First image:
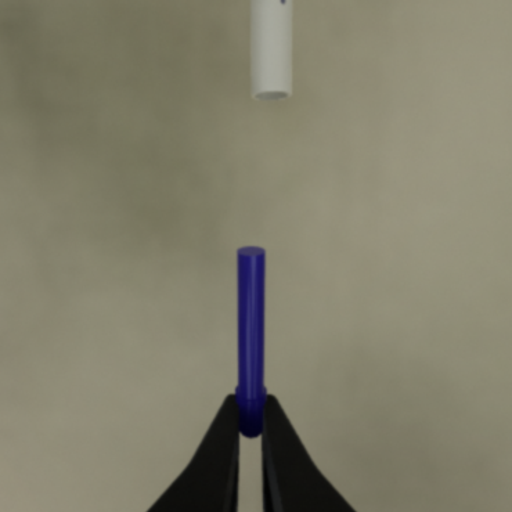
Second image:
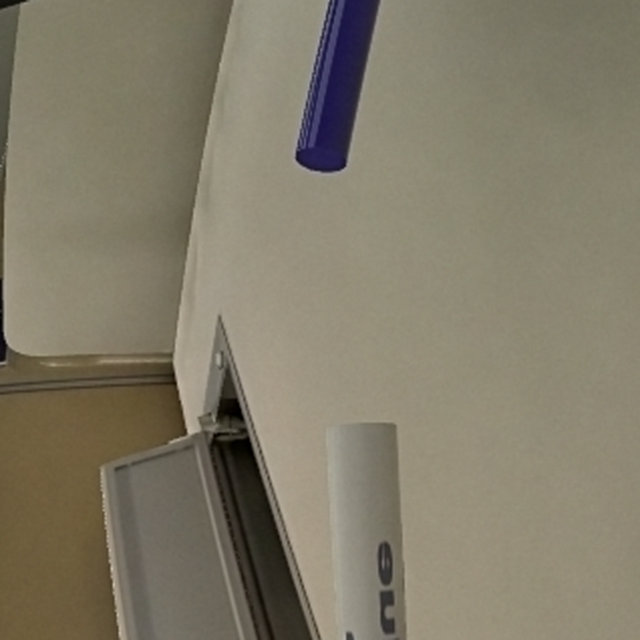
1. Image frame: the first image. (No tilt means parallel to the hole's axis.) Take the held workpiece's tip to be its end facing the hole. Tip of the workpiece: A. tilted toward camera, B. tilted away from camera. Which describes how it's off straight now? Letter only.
A
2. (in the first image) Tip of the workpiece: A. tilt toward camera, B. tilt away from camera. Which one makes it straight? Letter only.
B
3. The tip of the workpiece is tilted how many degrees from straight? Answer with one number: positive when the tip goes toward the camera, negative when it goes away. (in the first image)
+11.2°
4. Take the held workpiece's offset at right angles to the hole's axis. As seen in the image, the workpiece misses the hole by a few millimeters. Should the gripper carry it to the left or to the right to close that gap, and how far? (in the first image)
To the right, 4.3 mm
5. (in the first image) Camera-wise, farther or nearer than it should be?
Nearer
